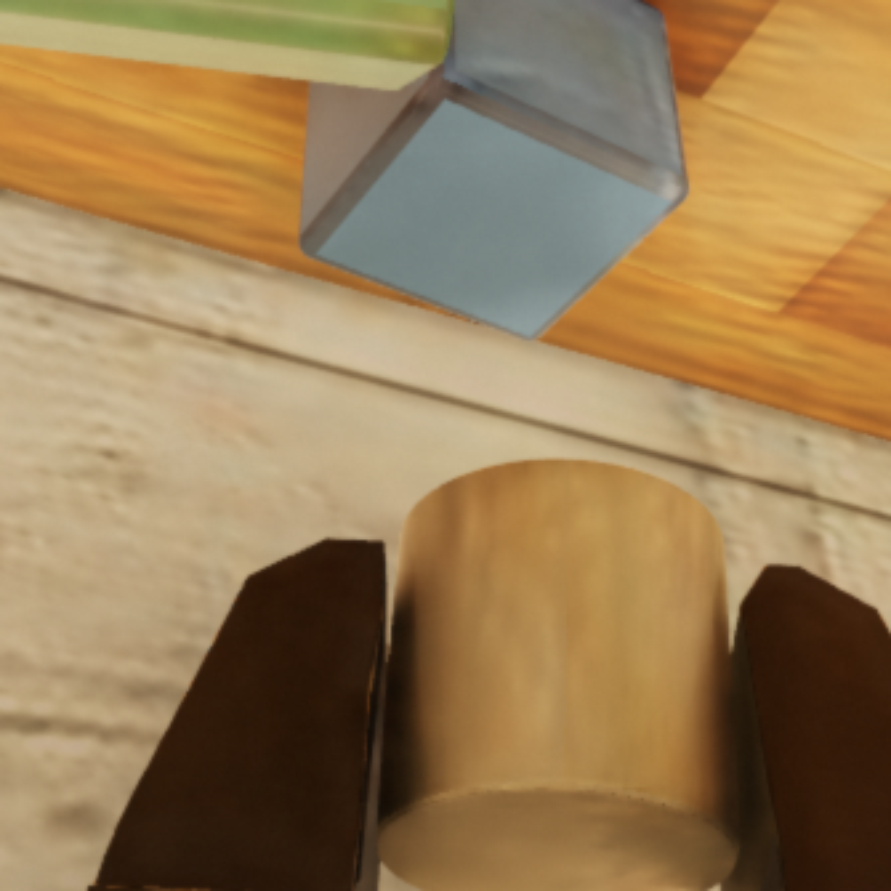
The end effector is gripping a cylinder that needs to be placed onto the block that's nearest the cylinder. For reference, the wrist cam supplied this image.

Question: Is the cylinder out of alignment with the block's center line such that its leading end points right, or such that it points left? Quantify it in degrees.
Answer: right, 4°
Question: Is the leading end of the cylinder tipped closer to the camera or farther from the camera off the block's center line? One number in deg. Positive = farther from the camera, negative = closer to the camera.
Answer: 0
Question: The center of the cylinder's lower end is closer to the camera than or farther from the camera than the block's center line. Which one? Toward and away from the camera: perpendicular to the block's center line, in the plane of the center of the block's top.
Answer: farther
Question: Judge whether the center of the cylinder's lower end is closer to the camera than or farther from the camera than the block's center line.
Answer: farther
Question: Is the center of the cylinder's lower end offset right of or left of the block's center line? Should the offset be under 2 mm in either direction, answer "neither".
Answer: right
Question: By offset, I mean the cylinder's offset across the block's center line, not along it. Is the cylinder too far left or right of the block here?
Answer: right
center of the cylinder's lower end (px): (561, 544)
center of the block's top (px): (491, 227)
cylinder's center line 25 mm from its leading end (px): (556, 812)
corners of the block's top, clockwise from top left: (436, 79), (695, 194), (536, 348), (294, 259)
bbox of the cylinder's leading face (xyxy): [399, 454, 722, 619]
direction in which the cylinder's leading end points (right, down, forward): [0.04, -0.79, 0.61]
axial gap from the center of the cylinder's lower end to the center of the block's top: 34 mm
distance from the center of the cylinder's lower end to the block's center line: 8 mm
